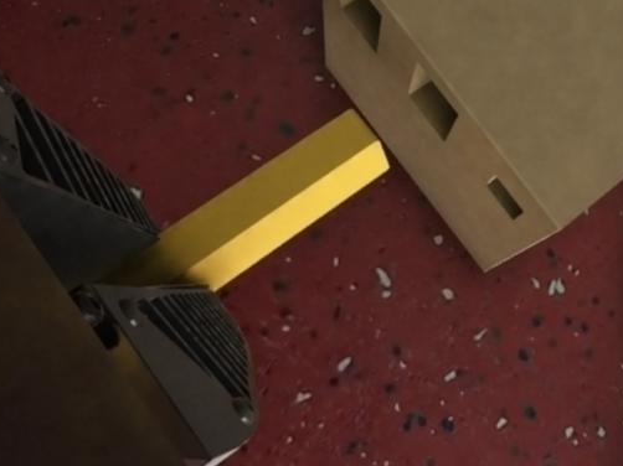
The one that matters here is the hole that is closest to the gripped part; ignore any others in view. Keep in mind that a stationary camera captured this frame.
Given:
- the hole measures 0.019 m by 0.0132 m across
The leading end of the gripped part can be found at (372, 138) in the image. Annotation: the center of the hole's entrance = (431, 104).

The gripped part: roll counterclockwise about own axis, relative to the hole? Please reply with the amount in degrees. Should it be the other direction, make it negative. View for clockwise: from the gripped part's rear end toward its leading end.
13
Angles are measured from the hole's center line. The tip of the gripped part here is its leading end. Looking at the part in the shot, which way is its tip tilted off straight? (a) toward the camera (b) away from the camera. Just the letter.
a
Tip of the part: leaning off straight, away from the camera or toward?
Toward
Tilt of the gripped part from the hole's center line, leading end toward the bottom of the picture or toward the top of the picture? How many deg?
Up, 1°
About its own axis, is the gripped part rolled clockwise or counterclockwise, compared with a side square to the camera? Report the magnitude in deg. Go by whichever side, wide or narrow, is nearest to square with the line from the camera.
Counterclockwise, 25°
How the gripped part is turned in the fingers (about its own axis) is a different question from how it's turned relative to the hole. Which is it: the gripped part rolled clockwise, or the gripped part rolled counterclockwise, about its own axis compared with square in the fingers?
Counterclockwise
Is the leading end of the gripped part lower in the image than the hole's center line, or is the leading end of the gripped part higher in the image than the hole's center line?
Higher
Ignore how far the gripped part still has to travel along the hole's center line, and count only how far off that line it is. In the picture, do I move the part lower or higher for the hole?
Move it lower in the picture.
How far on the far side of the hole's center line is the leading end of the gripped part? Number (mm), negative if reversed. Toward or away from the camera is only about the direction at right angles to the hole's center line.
-1.6
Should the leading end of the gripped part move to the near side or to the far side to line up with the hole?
Far side
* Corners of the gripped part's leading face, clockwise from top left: (352, 107), (378, 139), (390, 168), (365, 138)
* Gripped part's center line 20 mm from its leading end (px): (281, 200)
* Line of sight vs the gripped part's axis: 83°
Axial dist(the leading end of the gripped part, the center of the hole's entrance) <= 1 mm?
No
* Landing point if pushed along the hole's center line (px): (431, 100)
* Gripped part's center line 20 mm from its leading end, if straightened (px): (280, 198)
